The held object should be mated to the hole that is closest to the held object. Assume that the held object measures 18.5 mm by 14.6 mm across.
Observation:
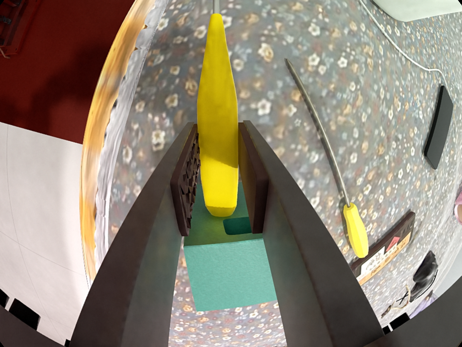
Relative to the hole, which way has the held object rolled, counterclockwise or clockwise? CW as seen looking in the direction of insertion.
Clockwise
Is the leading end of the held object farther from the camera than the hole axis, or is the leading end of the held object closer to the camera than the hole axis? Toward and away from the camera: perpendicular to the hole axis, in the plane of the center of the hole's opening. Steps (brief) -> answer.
Leading end at [221, 211], hole at [243, 224]
Gap along the axis ≈ 1.7 mm
Pushed straight in, it lands at [221, 213]
Its miss has a component of 11.4 px farther from the camera
Scale that way ≈ 0.88 px/mm
Offset = 11.4 / 0.88 = 13.0 mm
=> Farther
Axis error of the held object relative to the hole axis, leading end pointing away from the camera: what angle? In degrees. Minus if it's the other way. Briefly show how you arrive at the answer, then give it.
If it were straight, the held object would be seen about 63° from end-on
It's seen about 53° from end-on
Its rear end leans 63 - 53 = 10° closer to the camera, so its leading end points farther from the camera
=> 10
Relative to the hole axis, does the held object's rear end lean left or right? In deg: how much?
0°
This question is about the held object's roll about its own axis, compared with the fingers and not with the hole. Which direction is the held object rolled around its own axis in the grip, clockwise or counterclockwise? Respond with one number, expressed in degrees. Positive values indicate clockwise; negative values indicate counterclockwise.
5
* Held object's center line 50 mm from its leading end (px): [218, 123]
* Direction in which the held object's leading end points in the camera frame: [0.01, 0.89, 0.45]
